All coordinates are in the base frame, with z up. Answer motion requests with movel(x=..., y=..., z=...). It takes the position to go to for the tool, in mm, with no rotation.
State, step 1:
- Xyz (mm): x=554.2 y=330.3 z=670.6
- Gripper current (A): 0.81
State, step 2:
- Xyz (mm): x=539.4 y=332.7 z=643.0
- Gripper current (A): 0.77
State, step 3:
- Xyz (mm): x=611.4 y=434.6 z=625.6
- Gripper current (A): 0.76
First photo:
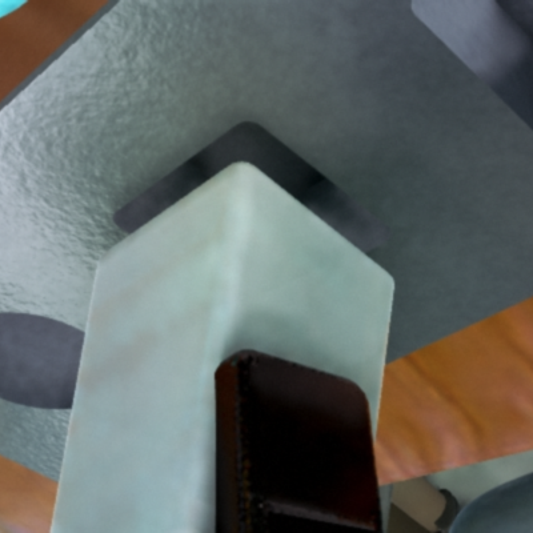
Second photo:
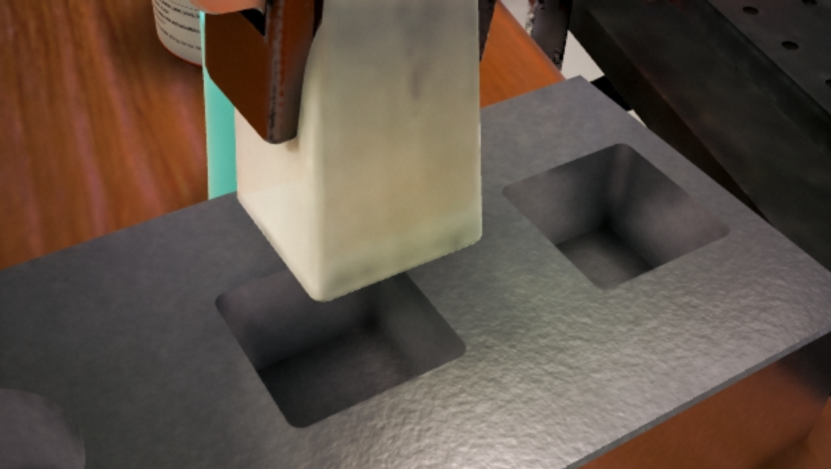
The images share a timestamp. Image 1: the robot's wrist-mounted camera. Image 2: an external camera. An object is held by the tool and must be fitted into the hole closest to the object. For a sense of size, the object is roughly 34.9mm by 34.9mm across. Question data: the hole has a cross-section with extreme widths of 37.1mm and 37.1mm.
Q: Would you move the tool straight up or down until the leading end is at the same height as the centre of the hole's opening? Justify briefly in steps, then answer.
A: Now at x=611.4 y=434.6 z=625.6
Move by x=0.0 y=0.0 z=-18.3
x: 611.4 + 0.0 = 611.4
y: 434.6 + 0.0 = 434.6
z: 625.6 - 18.3 = 607.3
Answer: movel(x=611.4, y=434.6, z=607.3)
